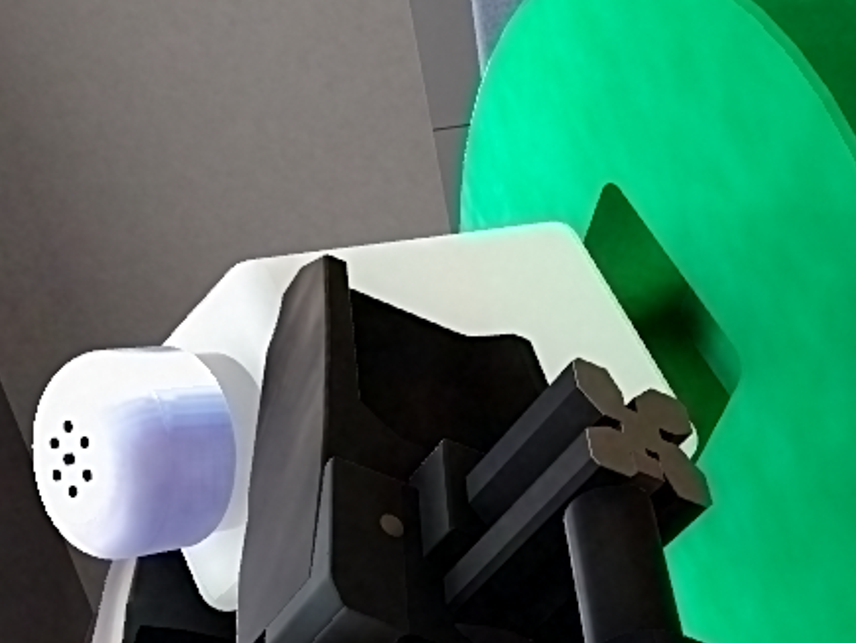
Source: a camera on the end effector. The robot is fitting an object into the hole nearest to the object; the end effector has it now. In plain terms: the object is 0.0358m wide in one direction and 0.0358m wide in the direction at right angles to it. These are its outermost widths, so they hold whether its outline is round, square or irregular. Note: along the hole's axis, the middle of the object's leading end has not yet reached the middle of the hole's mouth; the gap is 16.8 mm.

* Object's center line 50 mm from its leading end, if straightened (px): (193, 479)

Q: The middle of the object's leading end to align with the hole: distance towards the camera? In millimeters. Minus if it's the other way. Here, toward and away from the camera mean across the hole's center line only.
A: -4.8
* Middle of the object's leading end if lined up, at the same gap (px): (528, 377)
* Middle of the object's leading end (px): (550, 399)

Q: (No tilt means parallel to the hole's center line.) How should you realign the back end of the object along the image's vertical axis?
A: Tilt it down

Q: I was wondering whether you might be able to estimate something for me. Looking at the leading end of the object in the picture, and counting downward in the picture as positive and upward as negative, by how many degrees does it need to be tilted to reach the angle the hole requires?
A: -4°
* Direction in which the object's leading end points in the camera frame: [0.75, -0.04, 0.66]

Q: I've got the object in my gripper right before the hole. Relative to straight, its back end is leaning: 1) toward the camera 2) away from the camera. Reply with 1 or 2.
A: 1

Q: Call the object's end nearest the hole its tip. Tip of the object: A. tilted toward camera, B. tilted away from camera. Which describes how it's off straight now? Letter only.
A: B

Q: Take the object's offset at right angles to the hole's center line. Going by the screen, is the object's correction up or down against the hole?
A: The correction is up on the screen.

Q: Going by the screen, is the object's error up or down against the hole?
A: The error is down on the screen.
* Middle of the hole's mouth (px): (634, 353)
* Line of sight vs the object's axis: 39 degrees

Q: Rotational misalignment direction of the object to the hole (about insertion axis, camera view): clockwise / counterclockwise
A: clockwise

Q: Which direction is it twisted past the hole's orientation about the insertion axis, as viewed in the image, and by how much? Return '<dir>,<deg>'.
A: clockwise,11

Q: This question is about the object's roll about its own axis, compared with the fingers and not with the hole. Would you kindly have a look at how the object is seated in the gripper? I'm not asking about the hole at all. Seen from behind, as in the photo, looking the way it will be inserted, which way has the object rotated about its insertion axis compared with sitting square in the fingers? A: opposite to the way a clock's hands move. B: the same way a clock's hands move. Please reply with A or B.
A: B

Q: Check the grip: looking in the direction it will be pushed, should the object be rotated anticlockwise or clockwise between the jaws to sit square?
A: It should be rotated anticlockwise between the jaws.
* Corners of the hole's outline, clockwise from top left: (608, 172), (747, 365), (660, 531), (546, 345)
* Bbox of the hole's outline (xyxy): [546, 172, 747, 531]
